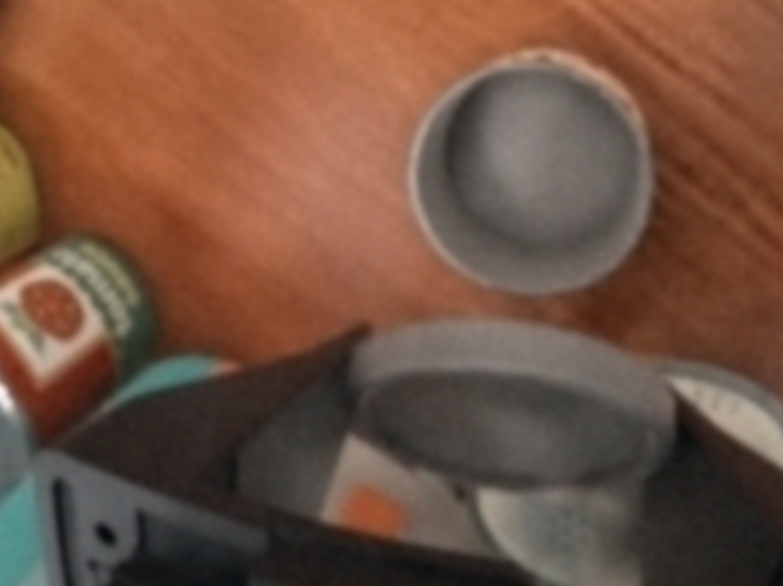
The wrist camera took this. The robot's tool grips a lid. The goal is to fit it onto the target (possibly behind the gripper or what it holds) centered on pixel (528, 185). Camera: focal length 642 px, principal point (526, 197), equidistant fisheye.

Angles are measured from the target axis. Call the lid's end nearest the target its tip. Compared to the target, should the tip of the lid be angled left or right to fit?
Right.
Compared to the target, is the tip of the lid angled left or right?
Left.
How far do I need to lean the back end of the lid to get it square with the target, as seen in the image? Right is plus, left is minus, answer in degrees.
-8°
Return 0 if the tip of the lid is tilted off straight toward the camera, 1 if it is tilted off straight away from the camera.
0
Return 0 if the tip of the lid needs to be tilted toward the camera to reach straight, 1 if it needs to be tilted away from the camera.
1
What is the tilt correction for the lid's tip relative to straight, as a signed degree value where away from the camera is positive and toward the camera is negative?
+27°
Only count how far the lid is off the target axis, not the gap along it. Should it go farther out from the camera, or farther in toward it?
Farther in toward the camera, 32 mm.
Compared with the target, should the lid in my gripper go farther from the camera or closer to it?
It should go closer to the camera.
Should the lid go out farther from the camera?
No
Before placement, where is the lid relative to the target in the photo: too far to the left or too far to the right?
It's too far to the right.
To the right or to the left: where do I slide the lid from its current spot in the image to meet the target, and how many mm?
To the left, 12 mm
